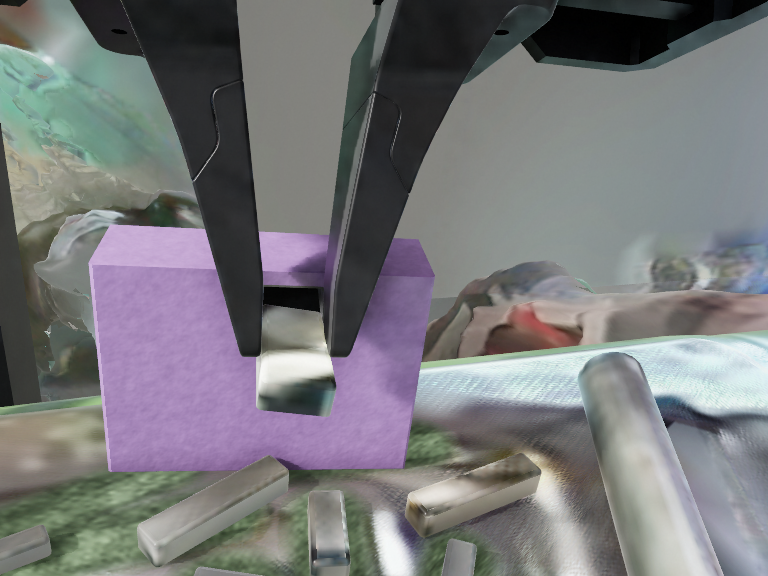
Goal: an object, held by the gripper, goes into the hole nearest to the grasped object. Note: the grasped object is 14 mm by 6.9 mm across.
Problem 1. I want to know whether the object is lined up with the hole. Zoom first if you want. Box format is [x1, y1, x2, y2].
[170, 200, 430, 460]
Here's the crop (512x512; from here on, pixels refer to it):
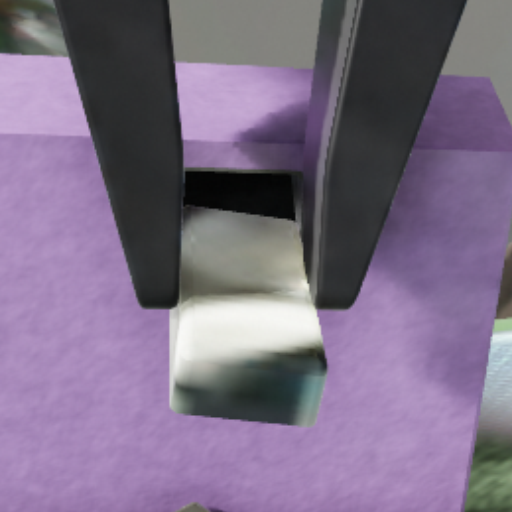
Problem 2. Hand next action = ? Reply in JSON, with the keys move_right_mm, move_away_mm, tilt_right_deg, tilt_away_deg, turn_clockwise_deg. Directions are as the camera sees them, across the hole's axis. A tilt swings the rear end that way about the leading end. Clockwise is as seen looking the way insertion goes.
{"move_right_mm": -0.3, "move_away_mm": 1.5, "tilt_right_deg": -2, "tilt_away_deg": 5, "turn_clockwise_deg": -8}
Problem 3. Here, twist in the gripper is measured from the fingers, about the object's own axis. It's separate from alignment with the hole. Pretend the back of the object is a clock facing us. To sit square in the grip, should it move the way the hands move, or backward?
It should move backward, 7°.
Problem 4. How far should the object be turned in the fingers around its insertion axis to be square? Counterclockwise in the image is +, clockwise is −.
7°
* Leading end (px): (234, 236)
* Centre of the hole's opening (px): (231, 209)
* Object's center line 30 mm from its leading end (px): (249, 371)
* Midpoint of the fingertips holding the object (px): (255, 303)
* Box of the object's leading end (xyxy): [169, 200, 300, 270]
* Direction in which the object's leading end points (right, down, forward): [-0.17, -0.39, 0.91]
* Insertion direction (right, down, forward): [-0.14, -0.46, 0.88]
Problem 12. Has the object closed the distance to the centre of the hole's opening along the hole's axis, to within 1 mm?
No
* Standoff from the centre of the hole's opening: 0.92 cm
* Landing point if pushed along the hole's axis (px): (233, 198)
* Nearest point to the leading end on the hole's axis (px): (232, 247)
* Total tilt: 5°
